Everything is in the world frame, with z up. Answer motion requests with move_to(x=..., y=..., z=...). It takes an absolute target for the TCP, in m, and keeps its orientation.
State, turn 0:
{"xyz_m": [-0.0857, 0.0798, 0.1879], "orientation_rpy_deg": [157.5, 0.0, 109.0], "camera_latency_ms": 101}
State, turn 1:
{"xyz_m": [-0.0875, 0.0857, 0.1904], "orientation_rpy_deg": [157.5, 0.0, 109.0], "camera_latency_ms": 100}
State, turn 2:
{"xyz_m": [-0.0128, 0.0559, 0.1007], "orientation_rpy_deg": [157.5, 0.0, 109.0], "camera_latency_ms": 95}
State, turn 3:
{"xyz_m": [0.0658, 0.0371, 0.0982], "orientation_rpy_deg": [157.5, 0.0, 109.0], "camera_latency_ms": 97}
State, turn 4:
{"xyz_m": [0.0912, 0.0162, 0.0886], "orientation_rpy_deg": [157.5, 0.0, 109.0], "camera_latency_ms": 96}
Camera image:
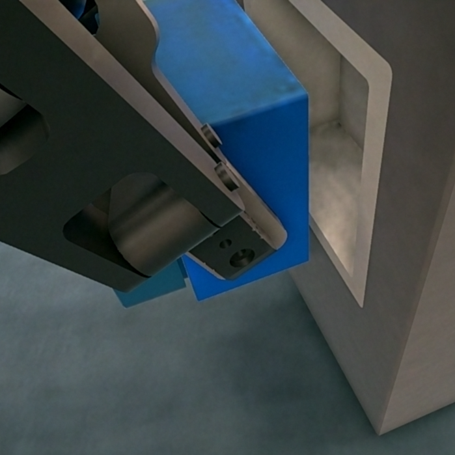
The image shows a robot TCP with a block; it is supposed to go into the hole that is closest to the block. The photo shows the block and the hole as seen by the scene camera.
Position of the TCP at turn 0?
[-0.0857, 0.0798, 0.1879]
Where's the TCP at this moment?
[0.0912, 0.0162, 0.0886]
